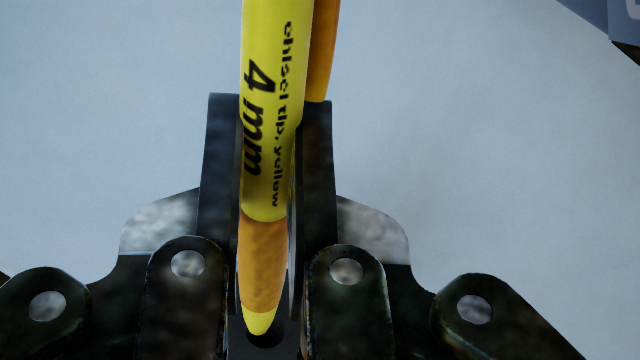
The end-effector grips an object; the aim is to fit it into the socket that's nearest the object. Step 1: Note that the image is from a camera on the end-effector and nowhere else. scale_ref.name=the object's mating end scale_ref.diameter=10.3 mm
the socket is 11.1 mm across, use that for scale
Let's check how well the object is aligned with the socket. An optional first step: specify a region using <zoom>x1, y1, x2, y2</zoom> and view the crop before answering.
<zoom>190, 220, 330, 360</zoom>
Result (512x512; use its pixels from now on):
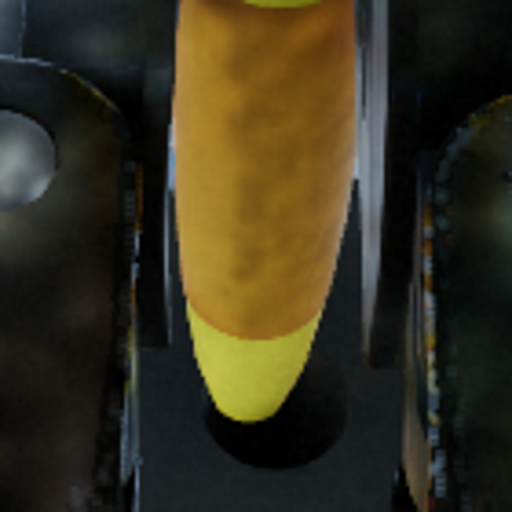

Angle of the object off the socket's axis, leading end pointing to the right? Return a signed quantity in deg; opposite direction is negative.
-0.2

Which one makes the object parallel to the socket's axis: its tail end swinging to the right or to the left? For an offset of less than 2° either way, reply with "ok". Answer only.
ok
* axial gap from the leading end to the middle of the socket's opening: 8.8 mm
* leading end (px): (248, 393)

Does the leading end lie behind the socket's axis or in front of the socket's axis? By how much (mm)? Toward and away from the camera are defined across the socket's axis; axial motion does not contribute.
in front, 4.5 mm

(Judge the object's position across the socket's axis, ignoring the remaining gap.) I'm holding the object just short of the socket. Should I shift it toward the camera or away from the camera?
I should shift it away from the camera.
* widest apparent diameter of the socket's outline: 151 px
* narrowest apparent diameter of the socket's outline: 132 px
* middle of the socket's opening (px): (276, 402)
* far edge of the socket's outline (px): (279, 337)
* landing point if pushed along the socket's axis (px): (245, 455)
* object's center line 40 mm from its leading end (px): (269, 44)
